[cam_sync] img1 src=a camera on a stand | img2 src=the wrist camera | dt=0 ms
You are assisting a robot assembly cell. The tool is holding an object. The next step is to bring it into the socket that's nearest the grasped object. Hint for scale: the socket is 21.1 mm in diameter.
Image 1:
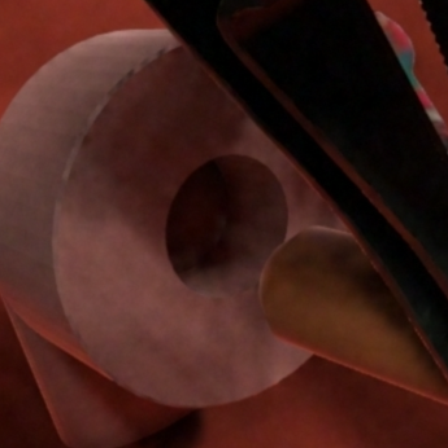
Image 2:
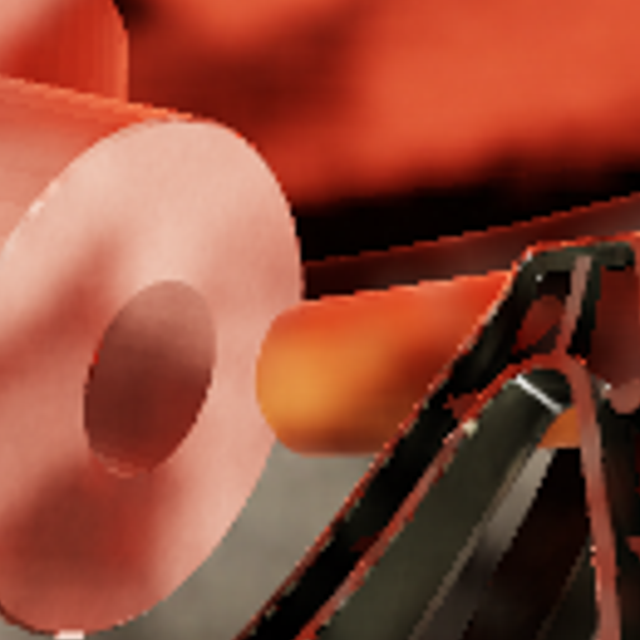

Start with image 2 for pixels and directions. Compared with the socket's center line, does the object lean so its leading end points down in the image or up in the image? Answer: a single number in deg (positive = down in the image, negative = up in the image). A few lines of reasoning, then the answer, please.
Leading end at x=280, y=382
10 mm back along its center line: x=356, y=375
If it were straight, that would be at x=361, y=406
The difference has a component of 28.1 px up in the image
At about 9.97 px/mm, that's 28.1 / 9.97 = 2.8 mm
Its tail end leans asin(2.8 / 10) = 16° that way, so its leading end points down in the image
Answer: 16
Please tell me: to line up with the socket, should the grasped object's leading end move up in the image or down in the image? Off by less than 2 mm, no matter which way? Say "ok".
Down
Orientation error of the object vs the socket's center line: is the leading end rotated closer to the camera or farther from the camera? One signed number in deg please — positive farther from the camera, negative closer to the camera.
11
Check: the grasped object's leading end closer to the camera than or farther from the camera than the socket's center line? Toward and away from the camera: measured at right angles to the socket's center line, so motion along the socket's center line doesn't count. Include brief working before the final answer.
Image 2: leading end at x=280, y=382, socket at x=153, y=378
Image 1: leading end at x=277, y=276, socket at x=228, y=227
Let g be the gap along the axis, d the offset away from image 2's camera, and s the offset downward in image 2
s ≈ -3.2 mm
In image 2 it looks 12.4 mm out along the axis: 0.81 g + 0.59 d + 0.01 s = 12.4
In image 1 it looks 8.3 mm out along the axis: 0.58 g - 0.43 d - 0.69 s = 8.3
Solving: g = 12.9 mm, d = 3.3 mm
Answer: Farther
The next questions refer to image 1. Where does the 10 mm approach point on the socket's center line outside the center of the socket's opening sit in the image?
x=269, y=239
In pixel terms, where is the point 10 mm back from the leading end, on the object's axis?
x=342, y=297
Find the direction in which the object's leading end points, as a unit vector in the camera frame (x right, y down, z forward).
[-0.67, -0.28, 0.68]
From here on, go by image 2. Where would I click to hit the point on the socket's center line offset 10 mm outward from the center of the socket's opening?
x=231, y=401
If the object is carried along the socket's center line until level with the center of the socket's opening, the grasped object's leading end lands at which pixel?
x=180, y=354
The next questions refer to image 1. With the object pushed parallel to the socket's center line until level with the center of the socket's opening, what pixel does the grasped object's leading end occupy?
x=223, y=258
